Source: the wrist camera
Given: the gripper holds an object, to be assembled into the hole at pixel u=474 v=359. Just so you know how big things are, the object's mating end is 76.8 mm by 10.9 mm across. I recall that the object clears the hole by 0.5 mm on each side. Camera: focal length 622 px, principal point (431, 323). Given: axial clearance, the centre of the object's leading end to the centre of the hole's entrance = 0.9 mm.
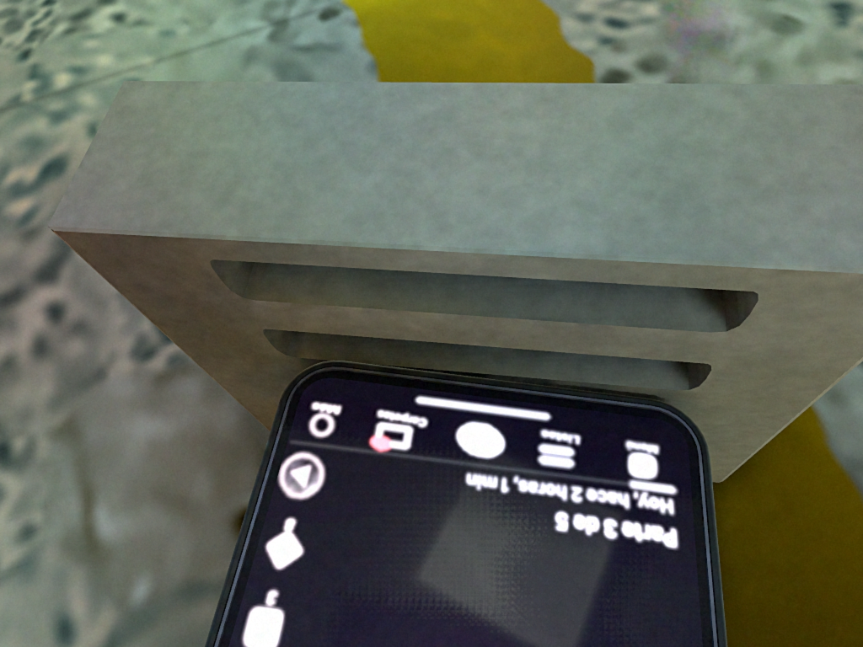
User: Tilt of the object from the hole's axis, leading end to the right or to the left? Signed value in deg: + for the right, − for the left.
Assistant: 0

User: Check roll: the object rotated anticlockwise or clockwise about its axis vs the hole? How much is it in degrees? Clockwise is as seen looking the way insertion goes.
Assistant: clockwise, 5°

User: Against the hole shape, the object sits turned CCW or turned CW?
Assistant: CW

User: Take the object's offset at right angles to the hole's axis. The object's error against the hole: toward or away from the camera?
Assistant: Away

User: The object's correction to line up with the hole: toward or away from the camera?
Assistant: Toward

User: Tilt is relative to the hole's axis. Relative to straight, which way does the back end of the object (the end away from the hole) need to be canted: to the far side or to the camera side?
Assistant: Far side

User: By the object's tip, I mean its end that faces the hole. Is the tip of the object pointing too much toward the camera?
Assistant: No
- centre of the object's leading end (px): (492, 387)
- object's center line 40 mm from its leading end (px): (467, 615)
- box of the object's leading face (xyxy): [322, 355, 673, 417]
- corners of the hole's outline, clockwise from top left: (258, 328), (715, 364), (697, 392), (280, 356)
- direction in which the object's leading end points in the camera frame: [0.15, -0.84, 0.52]
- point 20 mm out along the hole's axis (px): (460, 470)
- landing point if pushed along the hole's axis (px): (493, 382)
